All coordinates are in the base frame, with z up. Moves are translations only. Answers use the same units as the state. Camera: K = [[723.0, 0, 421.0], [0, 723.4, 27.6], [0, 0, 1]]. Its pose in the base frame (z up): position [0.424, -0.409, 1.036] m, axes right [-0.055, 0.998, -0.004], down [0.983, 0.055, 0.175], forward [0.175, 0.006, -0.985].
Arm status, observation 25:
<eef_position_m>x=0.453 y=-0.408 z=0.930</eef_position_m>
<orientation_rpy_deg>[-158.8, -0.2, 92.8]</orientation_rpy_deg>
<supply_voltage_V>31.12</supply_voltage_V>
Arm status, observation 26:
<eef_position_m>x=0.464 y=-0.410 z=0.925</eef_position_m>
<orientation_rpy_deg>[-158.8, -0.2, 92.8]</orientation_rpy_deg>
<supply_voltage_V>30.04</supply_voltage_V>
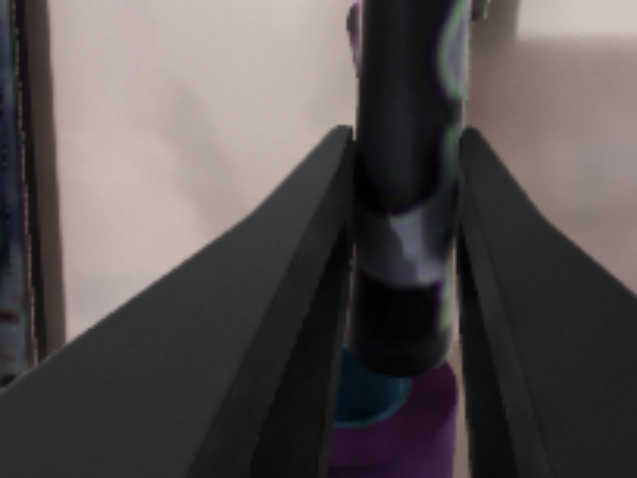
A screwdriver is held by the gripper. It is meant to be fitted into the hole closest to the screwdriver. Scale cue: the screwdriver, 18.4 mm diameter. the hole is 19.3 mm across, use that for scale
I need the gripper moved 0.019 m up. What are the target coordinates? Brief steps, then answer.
Now at x=0.464 y=-0.410 z=0.925
Move by x=0.000 y=0.000 z=0.019
x: 0.464 + 0.000 = 0.464
y: -0.410 + 0.000 = -0.410
z: 0.925 + 0.019 = 0.944
=> x=0.464 y=-0.410 z=0.944
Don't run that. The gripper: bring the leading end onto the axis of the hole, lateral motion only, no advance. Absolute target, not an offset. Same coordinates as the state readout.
x=0.464 y=-0.419 z=0.924
